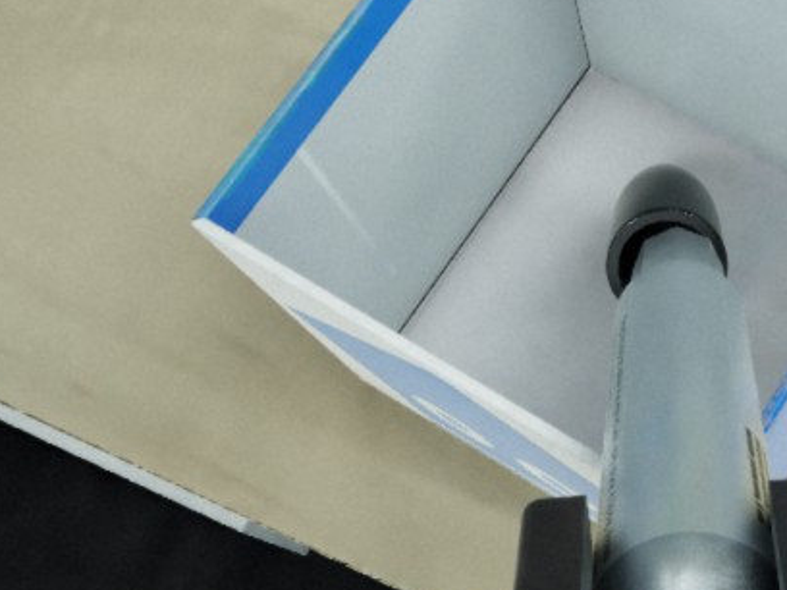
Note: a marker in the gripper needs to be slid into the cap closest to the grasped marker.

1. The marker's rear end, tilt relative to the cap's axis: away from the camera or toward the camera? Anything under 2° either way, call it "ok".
ok
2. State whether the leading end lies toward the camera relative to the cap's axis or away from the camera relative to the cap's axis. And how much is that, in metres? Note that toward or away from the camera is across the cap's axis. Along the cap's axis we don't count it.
0.000 m
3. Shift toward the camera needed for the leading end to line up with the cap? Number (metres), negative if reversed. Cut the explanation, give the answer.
0.000
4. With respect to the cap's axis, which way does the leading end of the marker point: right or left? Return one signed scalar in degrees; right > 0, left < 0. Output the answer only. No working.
1
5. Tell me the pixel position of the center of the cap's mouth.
(667, 268)
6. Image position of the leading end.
(677, 270)
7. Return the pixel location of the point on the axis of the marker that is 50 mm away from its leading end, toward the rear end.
(680, 383)
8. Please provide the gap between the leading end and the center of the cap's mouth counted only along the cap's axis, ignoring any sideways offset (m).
0.001 m
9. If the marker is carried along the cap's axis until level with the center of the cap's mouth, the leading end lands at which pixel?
(677, 269)
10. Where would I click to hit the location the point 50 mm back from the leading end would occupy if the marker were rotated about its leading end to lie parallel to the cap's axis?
(684, 378)
